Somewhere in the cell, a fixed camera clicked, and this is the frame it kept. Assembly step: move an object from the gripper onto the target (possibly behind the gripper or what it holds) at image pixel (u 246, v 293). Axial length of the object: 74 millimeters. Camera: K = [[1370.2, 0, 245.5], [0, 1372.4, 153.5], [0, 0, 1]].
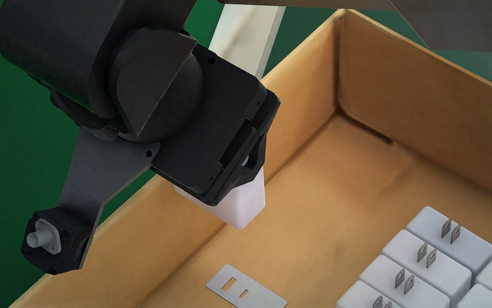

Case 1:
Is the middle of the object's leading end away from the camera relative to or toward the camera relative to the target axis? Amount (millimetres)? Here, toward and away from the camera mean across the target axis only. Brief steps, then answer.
Bottom at (219, 196), target at (246, 293)
Gap along the axis ≈ 77.3 mm
Pushed straight on, it lands at (226, 271)
Its miss has a component of 24.4 px away from the camera
Scale that way ≈ 1.28 px/mm
Offset = 24.4 / 1.28 = 19.1 mm
Answer: Away, 19.1 mm
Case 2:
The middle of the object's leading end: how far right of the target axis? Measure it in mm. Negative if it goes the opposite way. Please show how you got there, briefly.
Bottom at (219, 196), target at (246, 293)
Gap along the axis ≈ 77.3 mm
Pushed straight on, it lands at (226, 271)
Its miss has a component of 17.7 px left
Scale that way ≈ 1.56 px/mm
Offset = 17.7 / 1.56 = 11.3 mm
Answer: -11.3
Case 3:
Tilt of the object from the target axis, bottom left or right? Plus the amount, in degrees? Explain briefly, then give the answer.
Bottom at (219, 196)
10 mm back along its center line: (218, 186)
If it were straight, that would be at (218, 186)
The difference has a component of 0.0 px left
At about 1.67 px/mm, that's 0.0 / 1.67 = 0.0 mm
Its back end leans asin(0.0 / 10) = 0° that way
Answer: 0 degrees
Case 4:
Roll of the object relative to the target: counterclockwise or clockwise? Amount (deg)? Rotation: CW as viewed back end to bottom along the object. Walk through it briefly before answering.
Across its bottom, its midline runs from (186, 175) to (254, 218)
Matched to the target, that would run from (185, 175) to (254, 218)
So it's rolled about 0°
Answer: 0 degrees
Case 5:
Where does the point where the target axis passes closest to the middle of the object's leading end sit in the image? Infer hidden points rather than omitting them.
(240, 219)
